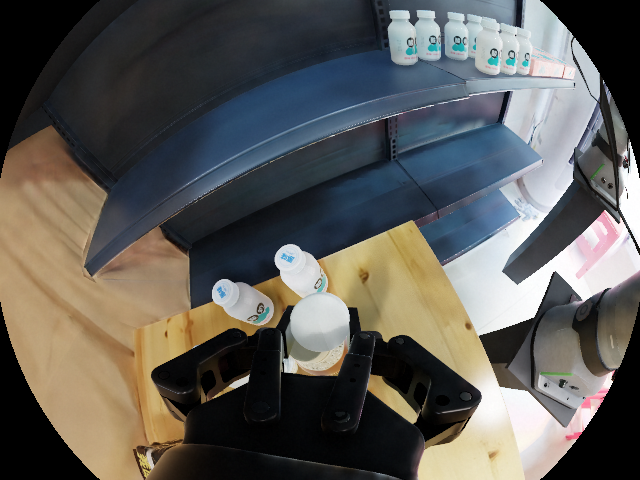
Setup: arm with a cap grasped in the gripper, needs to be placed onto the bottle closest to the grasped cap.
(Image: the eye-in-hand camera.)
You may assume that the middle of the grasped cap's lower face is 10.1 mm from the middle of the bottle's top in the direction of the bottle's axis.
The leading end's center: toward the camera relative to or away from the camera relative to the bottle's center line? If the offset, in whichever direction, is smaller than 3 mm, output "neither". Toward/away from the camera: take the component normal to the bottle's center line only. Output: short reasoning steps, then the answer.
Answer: Leading end at (321, 319), bottle at (304, 341)
Gap along the axis ≈ 10.1 mm
Pushed straight on, it lands at (324, 321)
Its miss has a component of 11.2 px toward the camera
Scale that way ≈ 1.31 px/mm
Offset = 11.2 / 1.31 = 8.5 mm
=> toward
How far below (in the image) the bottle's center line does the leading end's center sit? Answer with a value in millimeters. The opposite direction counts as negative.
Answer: -19.5
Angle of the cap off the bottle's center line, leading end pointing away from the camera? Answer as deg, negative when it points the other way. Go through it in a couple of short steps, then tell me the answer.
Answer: Leading end at (321, 319)
10 mm back along its center line: (320, 322)
If it were straight, that would be at (318, 317)
The difference has a component of 3.6 px toward the camera
At about 1.47 px/mm, that's 3.6 / 1.47 = 2.4 mm
Its tail end leans asin(2.4 / 10) = 14° that way, so its leading end points away from the camera
=> 14
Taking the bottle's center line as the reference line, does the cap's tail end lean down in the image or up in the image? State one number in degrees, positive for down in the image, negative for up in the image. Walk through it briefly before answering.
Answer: Leading end at (321, 319)
10 mm back along its center line: (320, 322)
If it were straight, that would be at (318, 317)
The difference has a component of 4.0 px down in the image
At about 1.51 px/mm, that's 4.0 / 1.51 = 2.6 mm
Its tail end leans asin(2.6 / 10) = 15° that way, so its leading end points up in the image
=> 15
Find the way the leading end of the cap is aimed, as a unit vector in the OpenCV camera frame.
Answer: [0.11, 0.17, 0.98]
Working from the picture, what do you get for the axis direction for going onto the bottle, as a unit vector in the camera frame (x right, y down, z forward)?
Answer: [0.24, 0.48, 0.84]
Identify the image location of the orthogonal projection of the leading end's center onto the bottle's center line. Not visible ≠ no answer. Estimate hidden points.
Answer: (299, 340)
